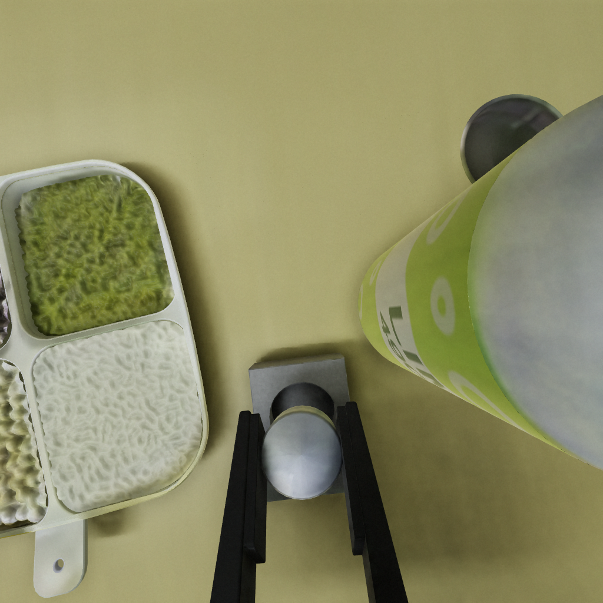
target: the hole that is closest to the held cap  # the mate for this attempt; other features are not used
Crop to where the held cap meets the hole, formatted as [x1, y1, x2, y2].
[230, 360, 380, 510]
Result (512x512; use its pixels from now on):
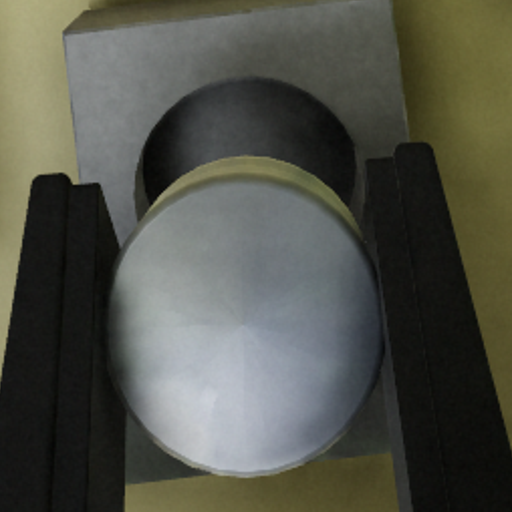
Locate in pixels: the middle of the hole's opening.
(249, 192)
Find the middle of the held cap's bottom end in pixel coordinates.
(249, 281)
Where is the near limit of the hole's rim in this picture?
(249, 76)
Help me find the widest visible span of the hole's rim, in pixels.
233 px
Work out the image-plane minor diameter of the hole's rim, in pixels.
229 px
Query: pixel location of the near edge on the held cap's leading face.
(249, 154)
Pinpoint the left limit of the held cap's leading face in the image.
(126, 280)
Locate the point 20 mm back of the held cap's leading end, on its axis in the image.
(243, 320)
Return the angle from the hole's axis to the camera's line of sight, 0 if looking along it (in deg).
16°
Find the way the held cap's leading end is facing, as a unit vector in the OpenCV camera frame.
[0.03, 0.19, 0.98]
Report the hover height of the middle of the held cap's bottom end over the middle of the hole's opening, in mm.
22.9 mm
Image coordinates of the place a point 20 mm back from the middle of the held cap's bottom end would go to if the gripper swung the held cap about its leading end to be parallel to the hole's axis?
(249, 351)
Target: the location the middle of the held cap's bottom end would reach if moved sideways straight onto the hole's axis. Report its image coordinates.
(249, 246)
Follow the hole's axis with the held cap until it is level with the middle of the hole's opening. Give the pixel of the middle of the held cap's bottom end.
(249, 222)
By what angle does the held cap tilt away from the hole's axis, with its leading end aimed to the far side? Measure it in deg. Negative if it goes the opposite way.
+9
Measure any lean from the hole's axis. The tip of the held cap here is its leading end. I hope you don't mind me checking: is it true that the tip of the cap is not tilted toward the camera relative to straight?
Yes
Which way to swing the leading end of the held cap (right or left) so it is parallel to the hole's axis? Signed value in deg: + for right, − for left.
-2
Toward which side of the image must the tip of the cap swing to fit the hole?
Left
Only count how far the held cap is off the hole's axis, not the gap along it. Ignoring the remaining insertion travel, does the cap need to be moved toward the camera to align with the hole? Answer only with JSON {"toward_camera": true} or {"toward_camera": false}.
{"toward_camera": true}
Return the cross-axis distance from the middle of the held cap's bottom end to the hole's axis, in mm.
4.0 mm
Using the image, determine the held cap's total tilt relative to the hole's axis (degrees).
9°
